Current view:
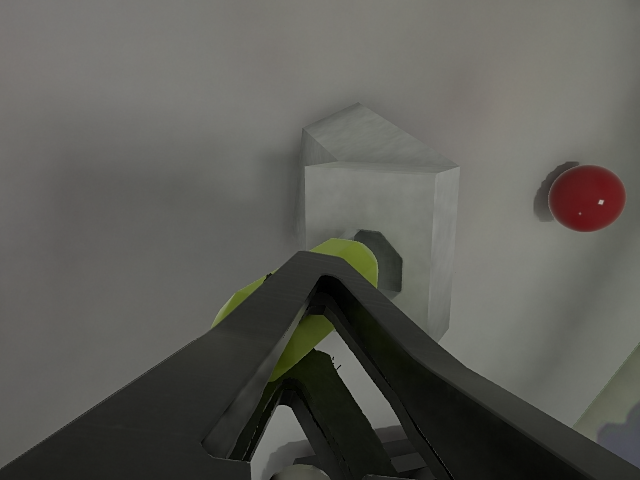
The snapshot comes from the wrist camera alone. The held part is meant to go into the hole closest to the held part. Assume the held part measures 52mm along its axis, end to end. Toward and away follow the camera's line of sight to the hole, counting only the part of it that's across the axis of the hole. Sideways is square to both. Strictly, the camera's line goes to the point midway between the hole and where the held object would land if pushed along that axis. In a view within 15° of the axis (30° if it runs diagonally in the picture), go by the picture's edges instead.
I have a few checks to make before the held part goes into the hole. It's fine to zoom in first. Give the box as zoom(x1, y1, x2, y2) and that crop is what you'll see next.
zoom(260, 160, 460, 360)
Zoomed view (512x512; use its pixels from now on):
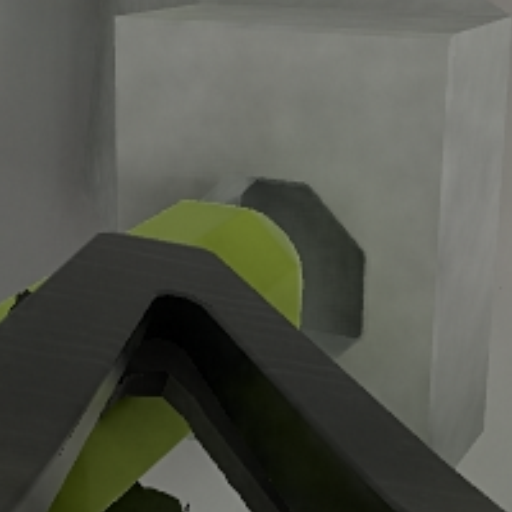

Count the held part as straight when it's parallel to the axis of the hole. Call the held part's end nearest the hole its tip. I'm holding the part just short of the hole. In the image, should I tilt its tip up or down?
Down

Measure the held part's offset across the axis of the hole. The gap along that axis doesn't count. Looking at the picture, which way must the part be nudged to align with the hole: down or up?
Down

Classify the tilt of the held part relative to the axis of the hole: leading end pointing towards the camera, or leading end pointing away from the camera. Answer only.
Towards

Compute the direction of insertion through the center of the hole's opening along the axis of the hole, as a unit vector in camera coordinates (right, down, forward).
[0.52, -0.22, 0.83]

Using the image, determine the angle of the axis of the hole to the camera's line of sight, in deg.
31°

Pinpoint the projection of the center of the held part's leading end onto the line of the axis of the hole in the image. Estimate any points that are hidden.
(260, 282)

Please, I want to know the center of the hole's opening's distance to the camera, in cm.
13.0 cm

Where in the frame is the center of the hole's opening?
(265, 279)

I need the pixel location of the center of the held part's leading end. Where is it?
(248, 265)
